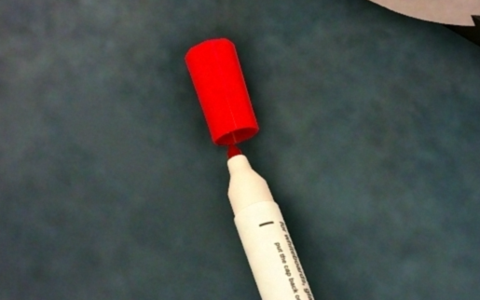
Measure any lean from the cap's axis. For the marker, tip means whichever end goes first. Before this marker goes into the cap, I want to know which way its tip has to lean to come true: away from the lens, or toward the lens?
Toward the lens
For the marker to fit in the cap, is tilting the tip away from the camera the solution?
No
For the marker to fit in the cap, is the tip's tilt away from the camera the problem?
Yes
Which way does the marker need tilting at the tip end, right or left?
Right
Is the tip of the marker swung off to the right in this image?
No.
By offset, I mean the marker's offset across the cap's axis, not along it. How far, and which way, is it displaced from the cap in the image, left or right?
3 mm left
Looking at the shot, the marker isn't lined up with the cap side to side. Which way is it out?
Left
